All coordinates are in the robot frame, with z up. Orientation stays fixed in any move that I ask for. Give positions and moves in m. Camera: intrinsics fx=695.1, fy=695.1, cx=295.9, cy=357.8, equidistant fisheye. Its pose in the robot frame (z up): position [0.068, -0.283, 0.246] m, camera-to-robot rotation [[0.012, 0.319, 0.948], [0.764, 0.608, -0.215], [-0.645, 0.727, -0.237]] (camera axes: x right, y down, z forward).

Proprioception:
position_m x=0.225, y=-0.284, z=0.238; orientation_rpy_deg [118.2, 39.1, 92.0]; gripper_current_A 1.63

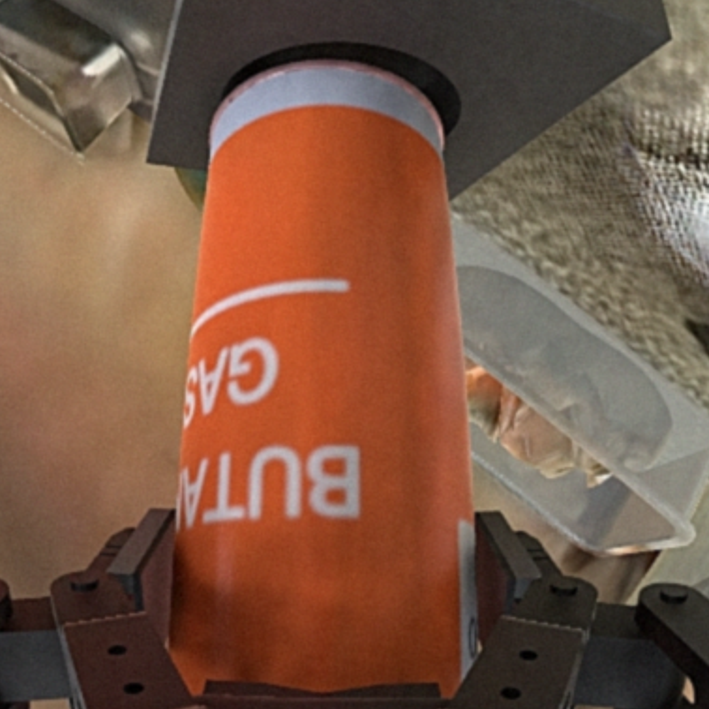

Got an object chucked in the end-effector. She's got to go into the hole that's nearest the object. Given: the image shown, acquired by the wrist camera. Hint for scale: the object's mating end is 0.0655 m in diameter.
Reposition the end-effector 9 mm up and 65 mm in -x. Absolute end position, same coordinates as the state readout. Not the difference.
x=0.160, y=-0.284, z=0.247

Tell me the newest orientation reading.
[118.2, 39.1, 92.0]
